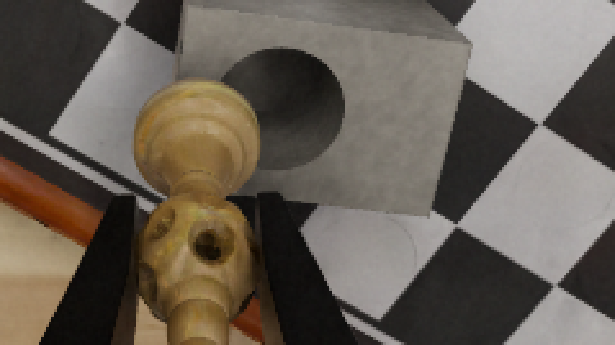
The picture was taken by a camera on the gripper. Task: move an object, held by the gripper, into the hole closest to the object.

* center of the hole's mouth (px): (278, 110)
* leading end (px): (196, 129)
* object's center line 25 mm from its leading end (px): (195, 198)
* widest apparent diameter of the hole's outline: 133 px
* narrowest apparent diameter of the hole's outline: 122 px
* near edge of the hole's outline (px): (271, 48)
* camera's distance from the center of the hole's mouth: 16.7 cm
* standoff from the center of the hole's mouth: 3.9 mm
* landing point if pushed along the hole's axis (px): (196, 121)
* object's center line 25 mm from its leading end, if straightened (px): (197, 189)
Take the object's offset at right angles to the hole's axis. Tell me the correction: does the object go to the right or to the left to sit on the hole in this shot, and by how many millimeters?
To the right, 19.1 millimeters
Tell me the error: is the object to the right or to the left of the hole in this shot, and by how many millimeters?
To the left, 19.1 millimeters
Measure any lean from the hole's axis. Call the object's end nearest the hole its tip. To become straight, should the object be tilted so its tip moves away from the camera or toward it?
It should be tilted so its tip moves away from the camera.
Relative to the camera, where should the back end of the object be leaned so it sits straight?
Toward the camera
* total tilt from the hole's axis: 5°
